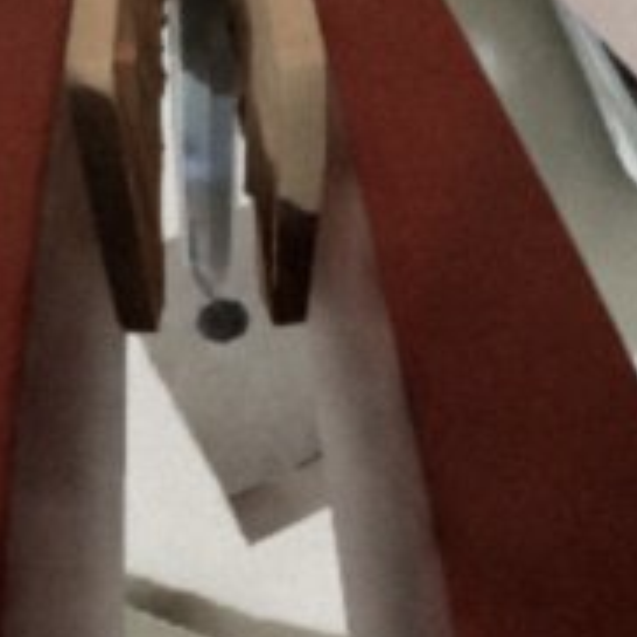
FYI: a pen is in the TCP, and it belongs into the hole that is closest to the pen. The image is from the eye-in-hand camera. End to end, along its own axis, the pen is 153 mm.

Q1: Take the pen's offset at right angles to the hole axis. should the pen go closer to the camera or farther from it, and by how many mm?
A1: farther from the camera, 2.7 mm
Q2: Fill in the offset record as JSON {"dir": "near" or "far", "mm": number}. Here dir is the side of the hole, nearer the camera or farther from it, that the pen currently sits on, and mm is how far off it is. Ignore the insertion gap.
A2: {"dir": "near", "mm": 2.7}
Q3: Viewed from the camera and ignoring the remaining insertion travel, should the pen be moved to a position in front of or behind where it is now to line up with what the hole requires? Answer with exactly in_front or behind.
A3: behind
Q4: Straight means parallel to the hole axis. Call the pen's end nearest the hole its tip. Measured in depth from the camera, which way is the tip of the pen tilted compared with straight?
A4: Away from the camera
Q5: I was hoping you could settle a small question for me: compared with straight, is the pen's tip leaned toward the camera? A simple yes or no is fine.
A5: No
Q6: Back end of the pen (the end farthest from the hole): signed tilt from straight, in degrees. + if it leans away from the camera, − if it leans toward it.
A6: -10°
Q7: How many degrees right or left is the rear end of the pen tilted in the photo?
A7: 5° right.
